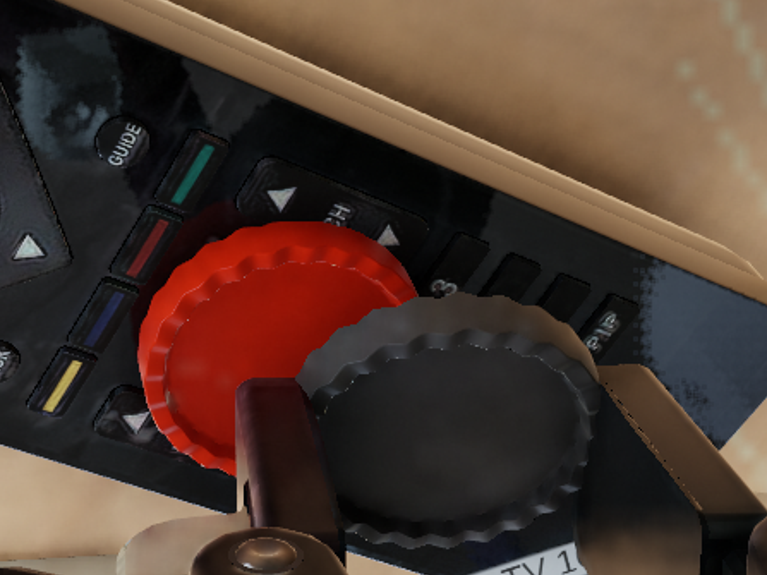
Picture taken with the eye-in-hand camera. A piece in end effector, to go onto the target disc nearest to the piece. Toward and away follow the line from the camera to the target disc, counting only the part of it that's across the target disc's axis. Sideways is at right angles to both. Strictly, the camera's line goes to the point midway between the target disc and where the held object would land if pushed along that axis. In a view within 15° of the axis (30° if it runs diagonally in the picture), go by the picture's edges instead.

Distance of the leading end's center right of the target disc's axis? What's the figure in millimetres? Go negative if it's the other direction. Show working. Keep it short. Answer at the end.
Leading end at (438, 404), target disc at (290, 370)
Gap along the axis ≈ 12.4 mm
Pushed straight on, it lands at (405, 333)
Its miss has a component of 120.9 px right
Scale that way ≈ 8.95 px/mm
Offset = 120.9 / 8.95 = 13.5 mm
Final answer: 13.5
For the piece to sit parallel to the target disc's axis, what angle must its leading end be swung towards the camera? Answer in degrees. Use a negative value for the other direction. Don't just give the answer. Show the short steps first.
If it were straight, the piece would be seen about 44° from end-on
It's seen about 48° from end-on
Its rear end leans 48 - 44 = 4° farther from the camera, so its leading end points closer to the camera
Final answer: -4
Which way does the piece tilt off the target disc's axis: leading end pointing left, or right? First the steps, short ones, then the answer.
Leading end at (438, 404)
10 mm back along its center line: (454, 476)
If it were straight, that would be at (467, 467)
The difference has a component of 15.7 px left
At about 10.04 px/mm, that's 15.7 / 10.04 = 1.6 mm
Its rear end leans asin(1.6 / 10) = 9° that way, so its leading end points right
Final answer: right
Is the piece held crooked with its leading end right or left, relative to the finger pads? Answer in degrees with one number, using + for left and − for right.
0
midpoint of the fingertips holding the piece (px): (437, 453)
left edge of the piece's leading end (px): (288, 442)
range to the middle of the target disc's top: 17.8 cm
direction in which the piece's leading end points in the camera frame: [-0.02, -0.65, 0.76]
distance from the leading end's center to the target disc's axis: 13.5 mm
